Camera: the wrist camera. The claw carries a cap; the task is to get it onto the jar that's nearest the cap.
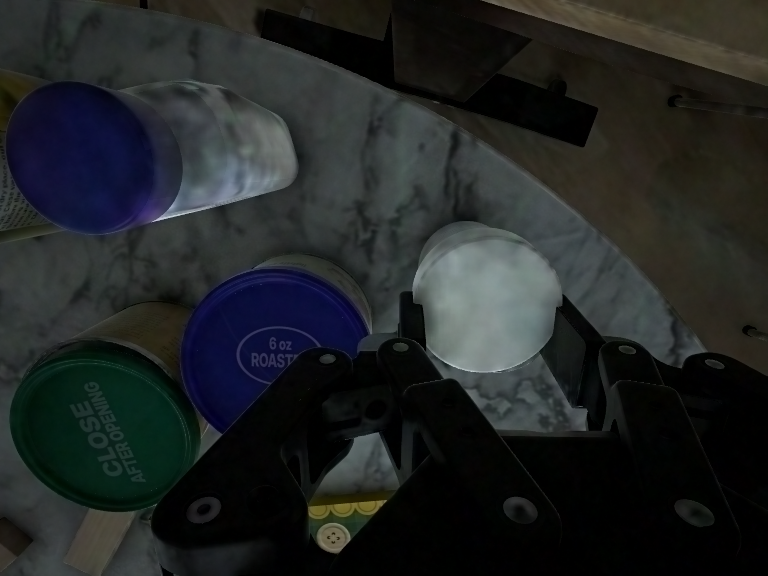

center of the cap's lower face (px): (480, 294)
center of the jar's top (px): (500, 321)
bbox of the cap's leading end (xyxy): [412, 227, 550, 354]
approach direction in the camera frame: [0.03, -0.25, 0.97]
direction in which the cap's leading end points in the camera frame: [0.02, -0.32, 0.95]
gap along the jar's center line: 6.6 mm
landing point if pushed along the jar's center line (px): (477, 289)
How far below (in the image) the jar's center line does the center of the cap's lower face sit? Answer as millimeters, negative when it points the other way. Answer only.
-12.0
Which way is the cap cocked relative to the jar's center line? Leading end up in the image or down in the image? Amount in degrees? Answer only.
3.9° up
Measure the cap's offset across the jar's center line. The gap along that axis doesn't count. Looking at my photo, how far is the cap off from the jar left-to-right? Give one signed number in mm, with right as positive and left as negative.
-8.8 mm
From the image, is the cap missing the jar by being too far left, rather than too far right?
Yes
